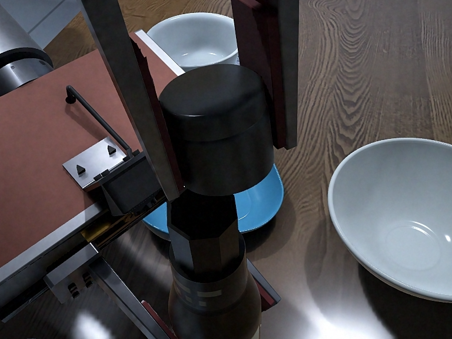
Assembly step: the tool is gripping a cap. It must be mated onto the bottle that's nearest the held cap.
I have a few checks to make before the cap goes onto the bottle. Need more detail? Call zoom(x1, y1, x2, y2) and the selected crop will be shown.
zoom(140, 80, 380, 320)
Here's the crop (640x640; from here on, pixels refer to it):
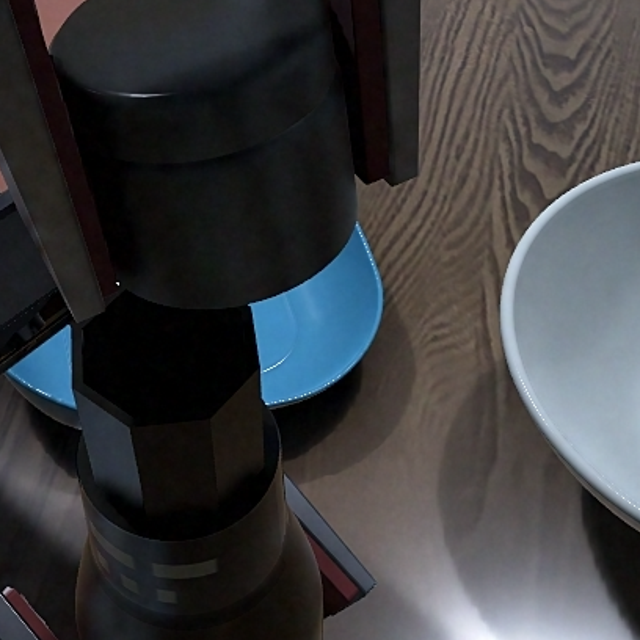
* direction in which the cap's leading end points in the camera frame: [0.17, 0.76, 0.63]
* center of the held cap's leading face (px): (227, 218)
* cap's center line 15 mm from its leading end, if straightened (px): (221, 123)
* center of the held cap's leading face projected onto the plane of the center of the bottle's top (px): (234, 320)

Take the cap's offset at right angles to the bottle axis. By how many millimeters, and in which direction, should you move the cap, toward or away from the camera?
3.0 mm toward the camera

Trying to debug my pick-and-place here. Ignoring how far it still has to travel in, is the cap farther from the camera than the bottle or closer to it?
Farther
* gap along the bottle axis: 19.5 mm
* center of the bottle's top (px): (163, 346)

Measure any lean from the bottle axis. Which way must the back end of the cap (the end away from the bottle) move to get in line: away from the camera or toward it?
Toward it

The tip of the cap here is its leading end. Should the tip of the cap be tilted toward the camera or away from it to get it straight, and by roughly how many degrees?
Away from the camera, 8°

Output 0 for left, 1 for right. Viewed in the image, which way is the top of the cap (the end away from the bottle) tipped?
0

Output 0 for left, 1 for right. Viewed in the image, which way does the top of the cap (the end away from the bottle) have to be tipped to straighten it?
1
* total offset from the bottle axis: 9.9 mm
